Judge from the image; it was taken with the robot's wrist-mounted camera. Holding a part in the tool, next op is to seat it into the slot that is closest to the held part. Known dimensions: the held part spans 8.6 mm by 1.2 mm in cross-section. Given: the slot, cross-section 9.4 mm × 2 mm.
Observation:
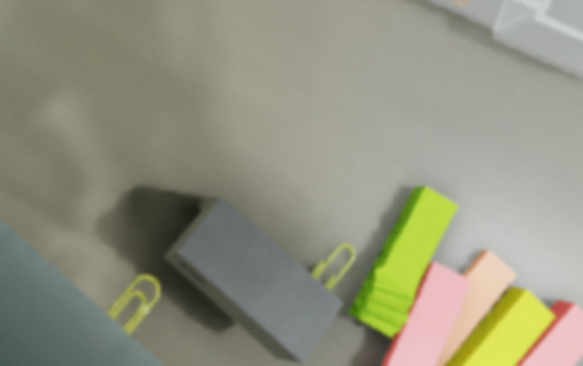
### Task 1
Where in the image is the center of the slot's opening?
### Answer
(192, 273)

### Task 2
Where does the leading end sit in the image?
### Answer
(155, 277)

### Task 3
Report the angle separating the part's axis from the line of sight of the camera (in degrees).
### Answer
87

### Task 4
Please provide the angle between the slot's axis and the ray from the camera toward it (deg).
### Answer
78

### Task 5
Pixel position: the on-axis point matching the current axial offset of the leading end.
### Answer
(175, 296)

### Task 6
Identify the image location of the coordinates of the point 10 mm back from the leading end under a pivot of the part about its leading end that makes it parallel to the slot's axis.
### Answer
(132, 305)

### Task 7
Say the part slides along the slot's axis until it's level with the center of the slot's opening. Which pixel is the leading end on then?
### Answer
(173, 255)

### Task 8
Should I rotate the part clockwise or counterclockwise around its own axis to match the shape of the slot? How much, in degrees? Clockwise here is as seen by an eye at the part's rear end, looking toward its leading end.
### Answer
Unclear from this view: somewhere between 19° clockwise and 15° counterclockwise. I'd look again from closer, or from another side.

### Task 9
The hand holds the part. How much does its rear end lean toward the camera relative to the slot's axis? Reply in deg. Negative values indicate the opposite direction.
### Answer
-6

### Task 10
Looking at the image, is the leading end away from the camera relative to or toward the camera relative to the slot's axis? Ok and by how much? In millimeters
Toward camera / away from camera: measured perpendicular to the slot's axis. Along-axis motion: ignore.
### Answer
Can't tell exactly from this view: somewhere between 5.0 mm toward and 8.0 mm away. A closer look or another angle would help.

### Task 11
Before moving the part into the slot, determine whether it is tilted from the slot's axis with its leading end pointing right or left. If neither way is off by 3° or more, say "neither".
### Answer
neither
